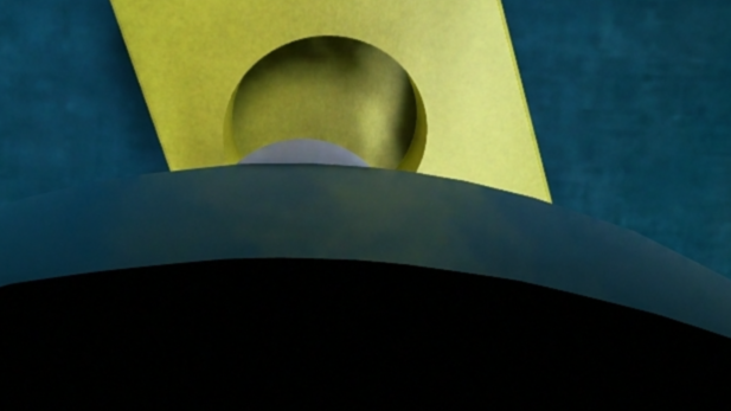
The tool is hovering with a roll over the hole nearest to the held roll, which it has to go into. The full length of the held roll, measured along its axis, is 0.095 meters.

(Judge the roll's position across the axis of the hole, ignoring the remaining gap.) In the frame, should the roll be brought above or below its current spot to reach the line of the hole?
Above
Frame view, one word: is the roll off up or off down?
down
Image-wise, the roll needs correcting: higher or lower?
Higher
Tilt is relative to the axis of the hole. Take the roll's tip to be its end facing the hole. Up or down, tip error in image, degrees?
Down 6.5°
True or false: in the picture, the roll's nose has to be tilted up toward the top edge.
True
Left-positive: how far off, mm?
6.6 mm
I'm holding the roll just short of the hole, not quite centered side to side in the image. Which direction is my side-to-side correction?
Rightward.
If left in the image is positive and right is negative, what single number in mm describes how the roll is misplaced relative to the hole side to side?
+6.6 mm
